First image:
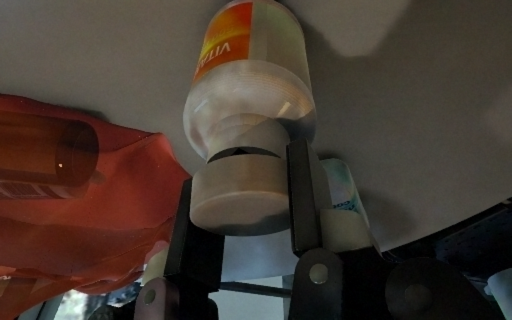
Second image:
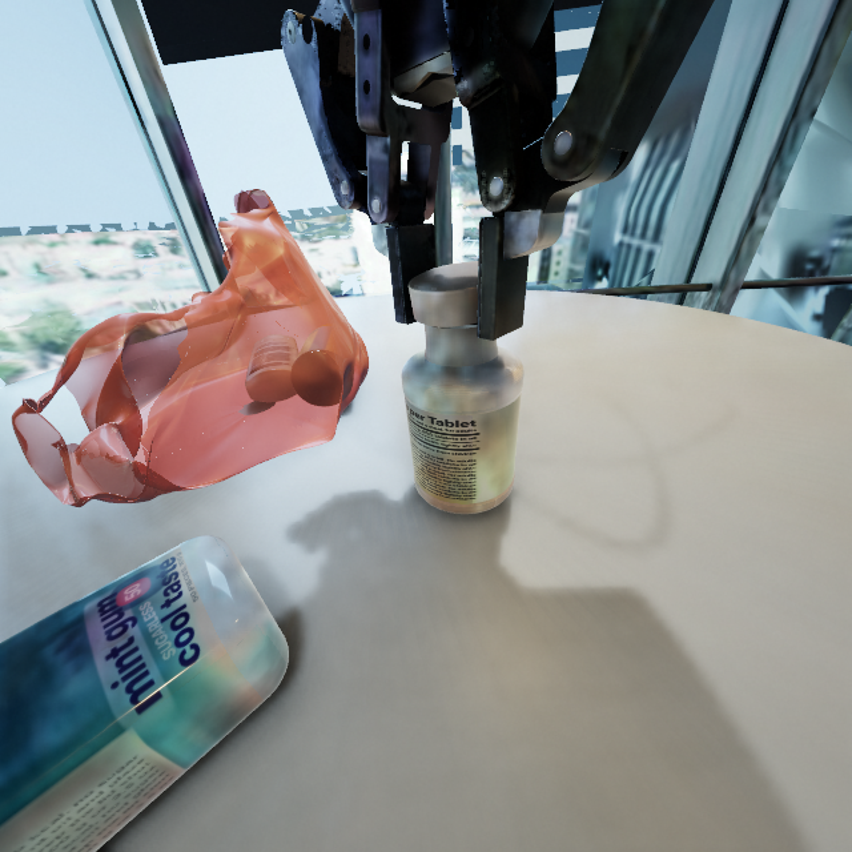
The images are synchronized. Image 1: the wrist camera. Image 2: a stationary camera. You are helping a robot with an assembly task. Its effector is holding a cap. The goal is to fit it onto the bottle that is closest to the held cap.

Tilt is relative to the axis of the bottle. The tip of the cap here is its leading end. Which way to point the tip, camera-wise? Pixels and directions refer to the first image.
Away from the camera.

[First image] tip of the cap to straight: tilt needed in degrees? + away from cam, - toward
+7°

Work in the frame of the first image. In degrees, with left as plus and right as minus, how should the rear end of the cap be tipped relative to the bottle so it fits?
+5°
